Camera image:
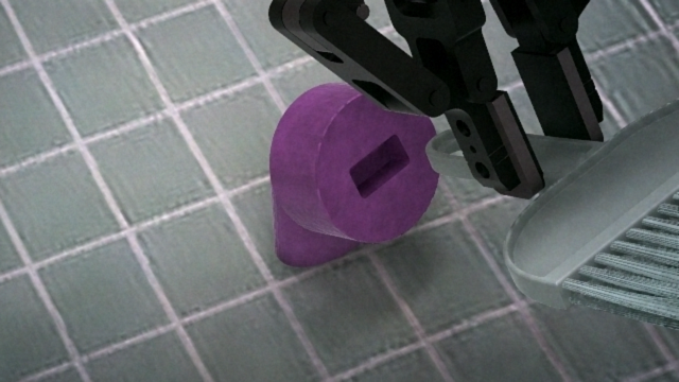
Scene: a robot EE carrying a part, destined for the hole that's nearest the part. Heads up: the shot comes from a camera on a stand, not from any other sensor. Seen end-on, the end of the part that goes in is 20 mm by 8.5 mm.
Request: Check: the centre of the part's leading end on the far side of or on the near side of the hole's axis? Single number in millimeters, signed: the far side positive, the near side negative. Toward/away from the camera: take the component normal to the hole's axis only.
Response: -3
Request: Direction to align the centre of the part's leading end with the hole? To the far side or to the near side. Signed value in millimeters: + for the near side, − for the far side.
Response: -3
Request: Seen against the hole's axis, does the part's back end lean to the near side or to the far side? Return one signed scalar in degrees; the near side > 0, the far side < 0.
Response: 0
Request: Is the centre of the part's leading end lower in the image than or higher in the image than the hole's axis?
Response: Higher
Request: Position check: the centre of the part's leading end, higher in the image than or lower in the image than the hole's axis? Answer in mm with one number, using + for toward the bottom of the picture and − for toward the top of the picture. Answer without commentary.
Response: -10
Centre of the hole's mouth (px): [379, 166]
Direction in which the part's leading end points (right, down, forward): [-0.58, -0.12, 0.81]
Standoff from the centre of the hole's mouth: 35 mm
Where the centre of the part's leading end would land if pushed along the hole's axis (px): [377, 137]
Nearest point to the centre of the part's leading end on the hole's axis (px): [438, 176]
